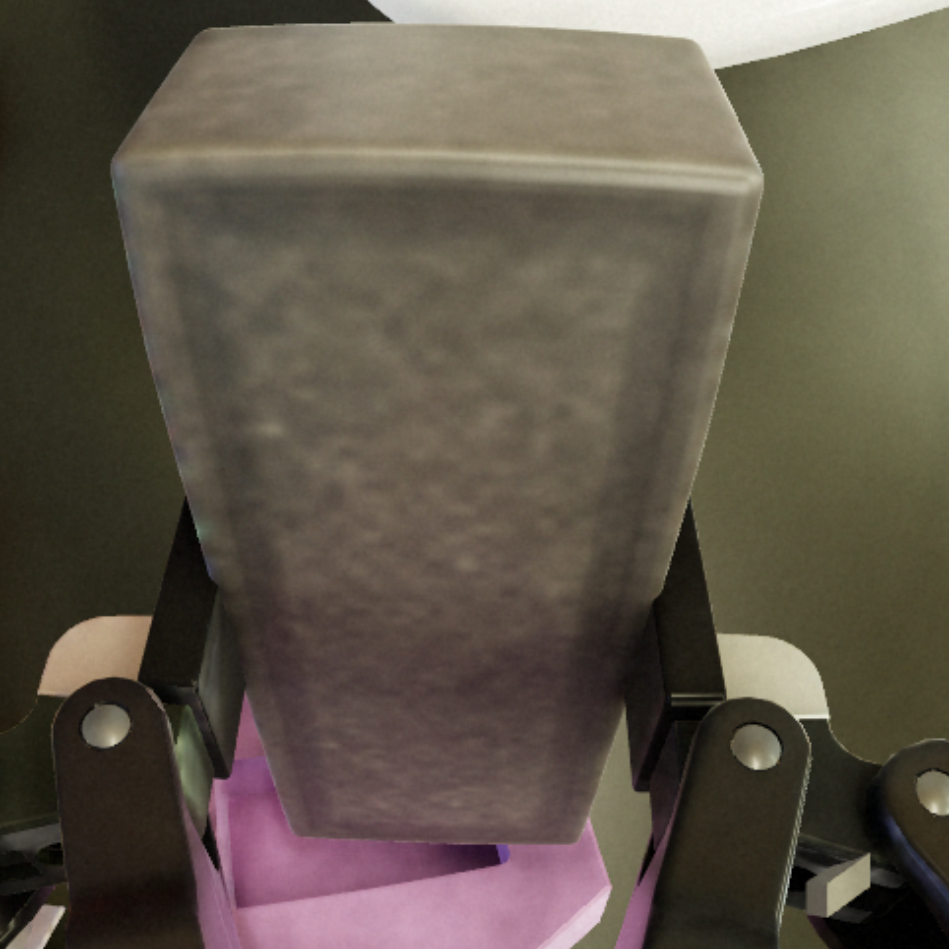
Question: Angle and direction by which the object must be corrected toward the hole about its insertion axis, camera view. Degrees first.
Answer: 13° counterclockwise
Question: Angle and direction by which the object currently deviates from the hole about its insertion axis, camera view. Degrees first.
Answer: 13° clockwise
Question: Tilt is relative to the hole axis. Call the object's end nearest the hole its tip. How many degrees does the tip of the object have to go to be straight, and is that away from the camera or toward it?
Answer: 3°, toward the camera
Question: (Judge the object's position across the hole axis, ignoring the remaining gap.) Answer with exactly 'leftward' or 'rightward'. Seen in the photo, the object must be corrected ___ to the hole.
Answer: leftward
